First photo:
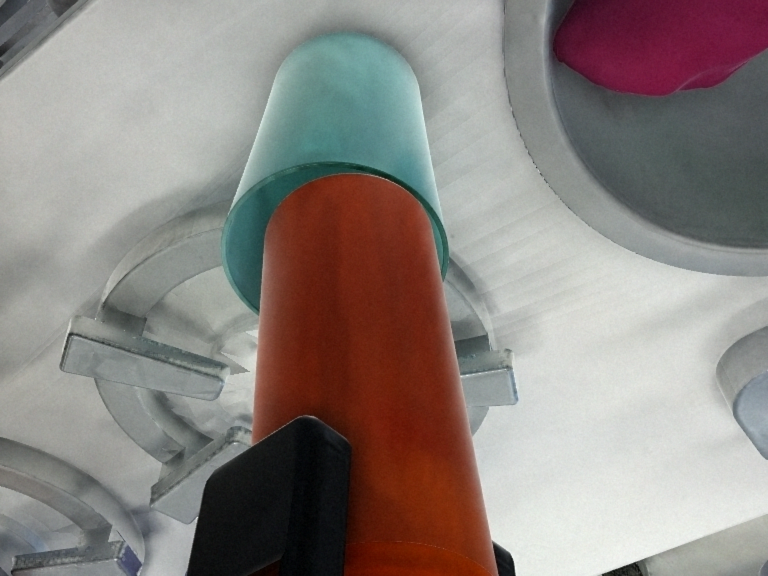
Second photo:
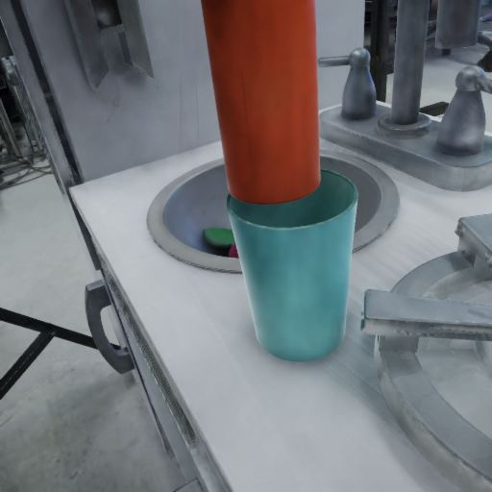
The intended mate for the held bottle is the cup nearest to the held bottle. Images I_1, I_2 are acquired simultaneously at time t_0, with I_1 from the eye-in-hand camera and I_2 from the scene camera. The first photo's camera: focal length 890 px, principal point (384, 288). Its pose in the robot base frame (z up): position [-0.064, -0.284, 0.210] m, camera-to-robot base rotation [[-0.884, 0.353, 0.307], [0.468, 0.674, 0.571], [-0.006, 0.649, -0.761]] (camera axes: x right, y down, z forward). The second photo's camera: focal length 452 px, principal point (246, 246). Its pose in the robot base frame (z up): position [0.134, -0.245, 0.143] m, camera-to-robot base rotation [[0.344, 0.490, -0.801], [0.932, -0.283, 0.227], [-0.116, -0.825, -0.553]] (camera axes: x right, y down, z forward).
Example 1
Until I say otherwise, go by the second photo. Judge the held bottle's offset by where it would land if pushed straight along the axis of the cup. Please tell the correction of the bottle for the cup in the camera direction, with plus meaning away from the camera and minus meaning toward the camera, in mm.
-4 mm

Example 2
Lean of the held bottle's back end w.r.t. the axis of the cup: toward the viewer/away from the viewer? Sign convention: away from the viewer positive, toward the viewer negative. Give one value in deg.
4.1

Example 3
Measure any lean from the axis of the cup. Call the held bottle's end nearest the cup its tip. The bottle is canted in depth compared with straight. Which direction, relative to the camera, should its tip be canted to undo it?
Away from the camera
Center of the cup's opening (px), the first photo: (334, 259)
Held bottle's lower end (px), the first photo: (349, 241)
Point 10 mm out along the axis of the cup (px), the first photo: (332, 291)
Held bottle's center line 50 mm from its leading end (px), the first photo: (360, 431)
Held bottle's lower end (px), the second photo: (274, 186)
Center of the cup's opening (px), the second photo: (290, 194)
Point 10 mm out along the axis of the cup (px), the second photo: (289, 168)
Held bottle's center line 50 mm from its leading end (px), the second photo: (261, 38)
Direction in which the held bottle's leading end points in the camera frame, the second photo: [0.11, 0.86, 0.49]
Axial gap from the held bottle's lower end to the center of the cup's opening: 2 mm
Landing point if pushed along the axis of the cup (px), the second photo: (274, 190)
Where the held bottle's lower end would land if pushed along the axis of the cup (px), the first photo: (349, 235)
